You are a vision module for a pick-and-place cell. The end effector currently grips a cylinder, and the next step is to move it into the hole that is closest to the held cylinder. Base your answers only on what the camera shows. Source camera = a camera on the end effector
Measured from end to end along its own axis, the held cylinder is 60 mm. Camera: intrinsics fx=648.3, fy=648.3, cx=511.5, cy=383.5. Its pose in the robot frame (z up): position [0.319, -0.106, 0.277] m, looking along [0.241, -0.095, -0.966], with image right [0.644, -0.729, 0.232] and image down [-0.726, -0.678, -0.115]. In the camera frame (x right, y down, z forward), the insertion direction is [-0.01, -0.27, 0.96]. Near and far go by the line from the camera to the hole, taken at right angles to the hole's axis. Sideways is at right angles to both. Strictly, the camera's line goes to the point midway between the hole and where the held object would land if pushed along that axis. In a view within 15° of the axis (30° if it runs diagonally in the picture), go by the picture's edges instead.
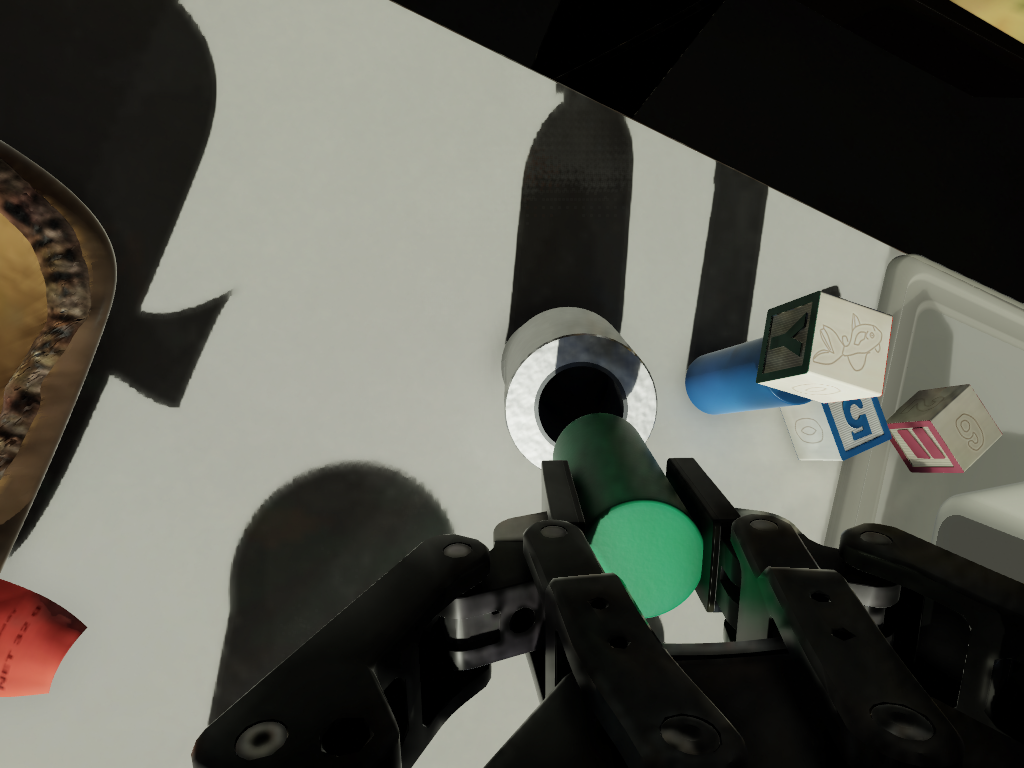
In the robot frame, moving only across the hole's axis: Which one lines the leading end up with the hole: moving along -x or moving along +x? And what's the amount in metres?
0.0026 m +x
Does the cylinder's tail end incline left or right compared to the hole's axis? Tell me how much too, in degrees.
1 degree right
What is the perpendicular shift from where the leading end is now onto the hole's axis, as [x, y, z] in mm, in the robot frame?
[2.6, 6.6, 1.9]
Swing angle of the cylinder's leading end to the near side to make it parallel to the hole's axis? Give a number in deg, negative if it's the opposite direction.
1
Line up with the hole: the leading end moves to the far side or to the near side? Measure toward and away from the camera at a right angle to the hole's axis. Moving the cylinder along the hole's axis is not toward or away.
near side
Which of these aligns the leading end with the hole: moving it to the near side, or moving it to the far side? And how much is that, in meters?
0.0074 m to the near side
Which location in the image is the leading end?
(598, 457)
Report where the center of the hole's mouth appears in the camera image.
(581, 409)
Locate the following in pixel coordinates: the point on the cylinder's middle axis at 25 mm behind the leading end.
(612, 490)
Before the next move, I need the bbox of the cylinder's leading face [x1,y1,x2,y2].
[552, 412, 645, 501]
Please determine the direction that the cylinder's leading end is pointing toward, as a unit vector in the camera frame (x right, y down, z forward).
[-0.02, -0.25, 0.97]
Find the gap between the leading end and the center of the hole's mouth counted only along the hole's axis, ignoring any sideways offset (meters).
0.0274
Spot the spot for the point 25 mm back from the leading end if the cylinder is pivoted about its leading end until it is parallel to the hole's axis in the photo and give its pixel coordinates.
(611, 492)
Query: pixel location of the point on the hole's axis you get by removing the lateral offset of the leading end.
(590, 436)
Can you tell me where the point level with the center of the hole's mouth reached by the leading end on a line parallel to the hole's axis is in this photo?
(588, 427)
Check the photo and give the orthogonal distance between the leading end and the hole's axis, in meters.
0.0074
